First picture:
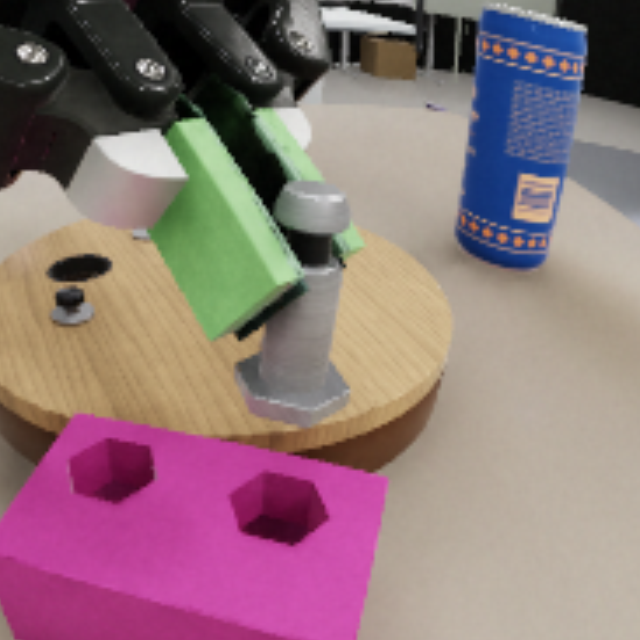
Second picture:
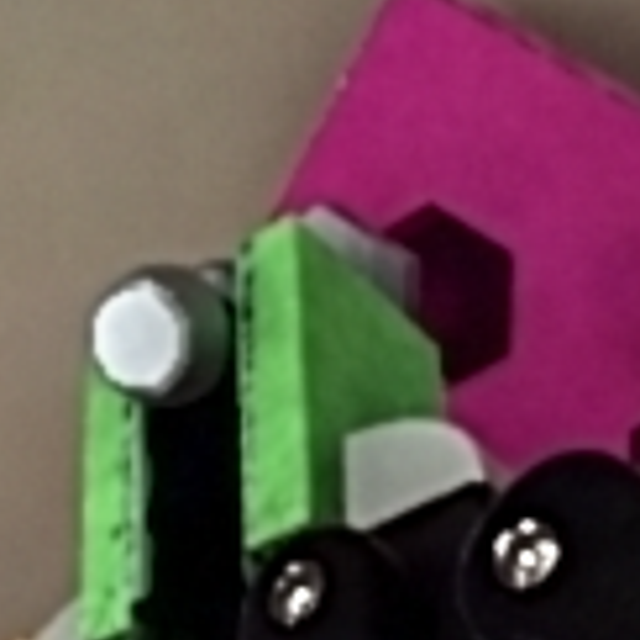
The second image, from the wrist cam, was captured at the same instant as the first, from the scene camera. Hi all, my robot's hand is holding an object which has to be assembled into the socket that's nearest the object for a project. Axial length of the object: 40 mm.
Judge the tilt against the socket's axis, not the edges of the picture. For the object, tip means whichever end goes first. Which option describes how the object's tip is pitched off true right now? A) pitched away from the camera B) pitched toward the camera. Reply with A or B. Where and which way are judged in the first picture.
B
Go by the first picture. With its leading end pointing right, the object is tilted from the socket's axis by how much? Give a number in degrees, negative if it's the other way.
-3
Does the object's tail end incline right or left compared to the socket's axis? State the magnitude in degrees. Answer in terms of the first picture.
right, 3°
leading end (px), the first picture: (289, 396)
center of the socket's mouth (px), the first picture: (278, 506)
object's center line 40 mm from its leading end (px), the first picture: (315, 189)
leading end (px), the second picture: (338, 311)
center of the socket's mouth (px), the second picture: (429, 301)
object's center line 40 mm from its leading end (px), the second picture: (137, 339)
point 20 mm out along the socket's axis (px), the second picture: (371, 308)
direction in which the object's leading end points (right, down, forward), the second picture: [0.46, -0.11, 0.88]
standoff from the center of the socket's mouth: 30 mm
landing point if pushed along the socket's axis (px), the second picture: (429, 299)
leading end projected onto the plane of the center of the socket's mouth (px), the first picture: (279, 507)
